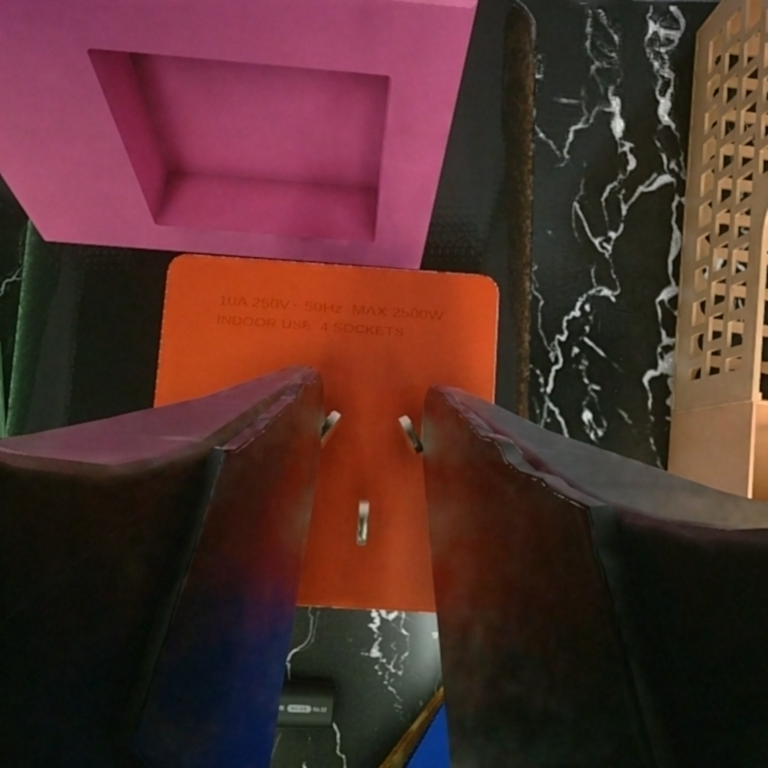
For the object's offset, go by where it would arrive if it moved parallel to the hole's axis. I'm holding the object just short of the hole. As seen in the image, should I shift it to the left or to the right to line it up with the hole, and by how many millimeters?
To the left, 22.8 mm
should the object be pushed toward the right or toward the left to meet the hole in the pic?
toward the left
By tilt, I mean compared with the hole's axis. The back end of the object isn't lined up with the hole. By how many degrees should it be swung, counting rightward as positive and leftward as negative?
-1.9°
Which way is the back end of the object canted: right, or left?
It's canted right.
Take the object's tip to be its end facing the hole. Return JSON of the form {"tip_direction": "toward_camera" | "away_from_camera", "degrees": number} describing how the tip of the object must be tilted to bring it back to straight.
{"tip_direction": "away_from_camera", "degrees": 16.6}
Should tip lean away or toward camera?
away
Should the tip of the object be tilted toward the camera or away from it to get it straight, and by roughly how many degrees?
Away from the camera, 16.6°
